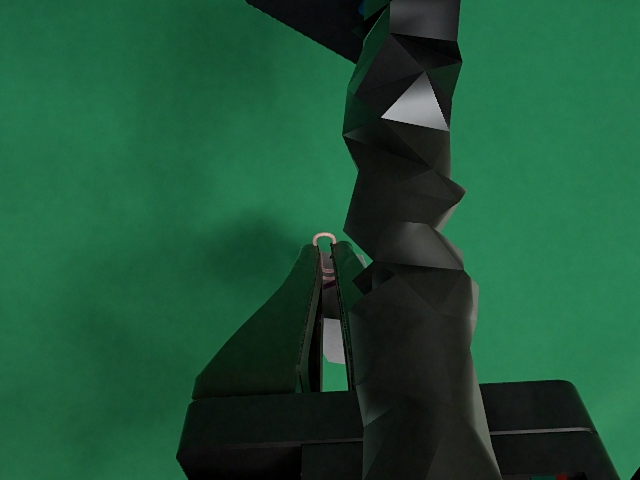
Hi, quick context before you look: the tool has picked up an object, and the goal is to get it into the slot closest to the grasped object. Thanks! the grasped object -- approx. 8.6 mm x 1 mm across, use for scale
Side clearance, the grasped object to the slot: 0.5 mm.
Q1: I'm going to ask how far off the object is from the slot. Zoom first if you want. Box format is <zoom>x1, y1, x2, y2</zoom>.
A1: <zoom>270, 210, 370, 310</zoom>
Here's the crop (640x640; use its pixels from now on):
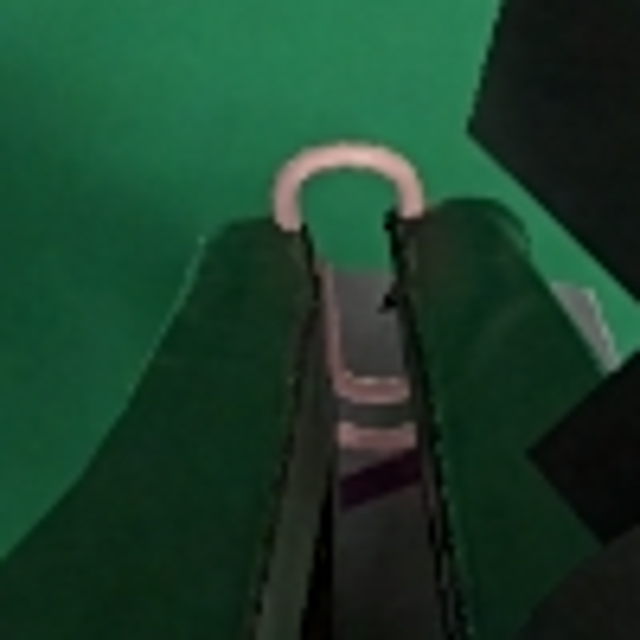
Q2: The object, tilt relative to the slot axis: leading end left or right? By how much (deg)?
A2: 10 degrees left
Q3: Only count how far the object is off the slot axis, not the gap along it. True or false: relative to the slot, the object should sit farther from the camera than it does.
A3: False
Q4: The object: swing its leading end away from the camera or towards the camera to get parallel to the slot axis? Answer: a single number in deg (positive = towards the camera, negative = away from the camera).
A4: 8
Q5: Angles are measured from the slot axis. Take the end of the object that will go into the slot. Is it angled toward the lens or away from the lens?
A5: Away from the lens
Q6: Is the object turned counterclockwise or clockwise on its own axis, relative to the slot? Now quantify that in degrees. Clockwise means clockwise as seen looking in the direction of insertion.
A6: 14 degrees clockwise
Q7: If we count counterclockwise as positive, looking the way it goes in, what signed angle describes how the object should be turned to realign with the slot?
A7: 14°
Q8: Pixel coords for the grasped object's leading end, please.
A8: (386, 446)
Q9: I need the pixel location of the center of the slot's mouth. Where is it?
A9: (395, 474)
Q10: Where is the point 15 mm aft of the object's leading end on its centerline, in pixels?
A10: (370, 298)
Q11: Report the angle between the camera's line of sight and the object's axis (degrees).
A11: 31
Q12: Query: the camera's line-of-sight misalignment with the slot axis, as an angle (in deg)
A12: 37
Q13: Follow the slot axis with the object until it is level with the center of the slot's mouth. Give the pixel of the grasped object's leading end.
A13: (389, 452)
